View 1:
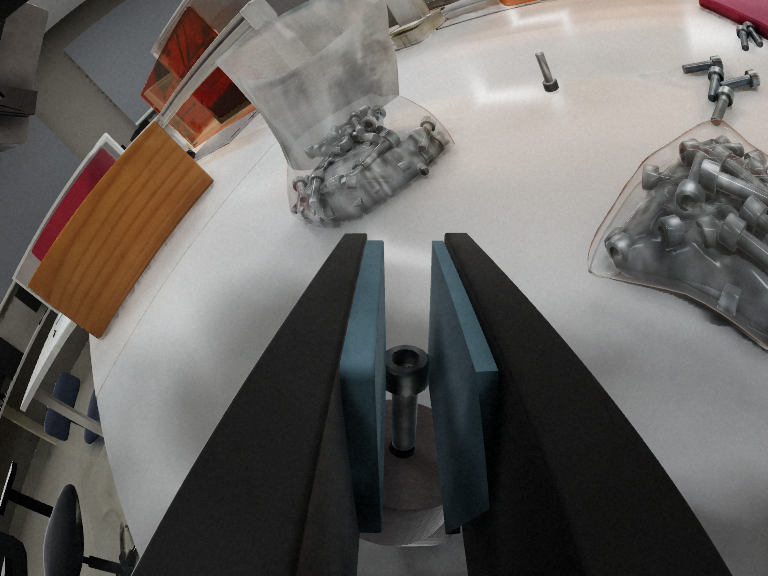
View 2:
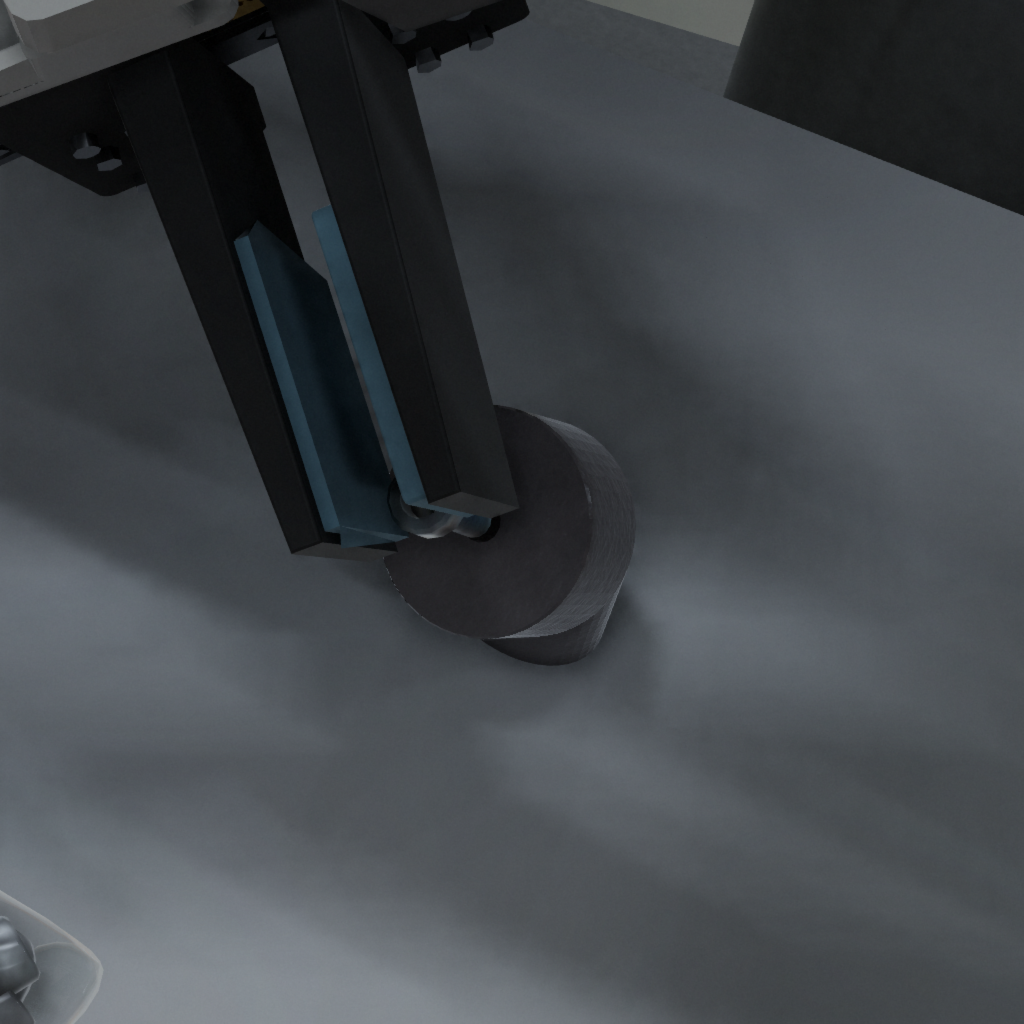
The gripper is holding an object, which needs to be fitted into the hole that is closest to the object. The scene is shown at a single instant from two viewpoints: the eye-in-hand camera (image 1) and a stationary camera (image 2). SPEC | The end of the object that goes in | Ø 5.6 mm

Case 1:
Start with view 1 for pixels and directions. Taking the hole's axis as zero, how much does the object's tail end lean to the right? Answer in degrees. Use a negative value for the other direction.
-9

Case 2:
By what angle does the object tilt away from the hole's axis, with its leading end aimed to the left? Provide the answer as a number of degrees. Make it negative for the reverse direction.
-9

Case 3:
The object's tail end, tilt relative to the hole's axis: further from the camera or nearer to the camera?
Nearer

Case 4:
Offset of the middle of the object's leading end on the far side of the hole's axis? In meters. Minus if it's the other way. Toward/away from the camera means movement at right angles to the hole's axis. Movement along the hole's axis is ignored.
-0.0002

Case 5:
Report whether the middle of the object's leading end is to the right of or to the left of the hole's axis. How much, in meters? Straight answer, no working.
Right, 0.0001 m
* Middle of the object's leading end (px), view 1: [403, 443]
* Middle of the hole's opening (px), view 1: [401, 448]
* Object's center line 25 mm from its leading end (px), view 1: [405, 361]
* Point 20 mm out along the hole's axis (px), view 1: [418, 388]
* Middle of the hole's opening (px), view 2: [481, 521]
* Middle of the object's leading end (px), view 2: [474, 519]
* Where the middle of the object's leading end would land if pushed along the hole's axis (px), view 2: [480, 520]
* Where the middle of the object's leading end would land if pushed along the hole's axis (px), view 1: [401, 448]

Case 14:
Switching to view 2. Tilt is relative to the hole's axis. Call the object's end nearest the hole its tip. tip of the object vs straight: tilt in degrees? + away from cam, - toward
+8°

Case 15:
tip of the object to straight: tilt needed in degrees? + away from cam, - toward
-8°

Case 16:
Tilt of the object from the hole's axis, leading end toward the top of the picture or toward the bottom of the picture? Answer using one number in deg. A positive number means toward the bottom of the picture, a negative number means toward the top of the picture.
4

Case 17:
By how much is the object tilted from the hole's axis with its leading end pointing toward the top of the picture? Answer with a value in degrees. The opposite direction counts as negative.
-4
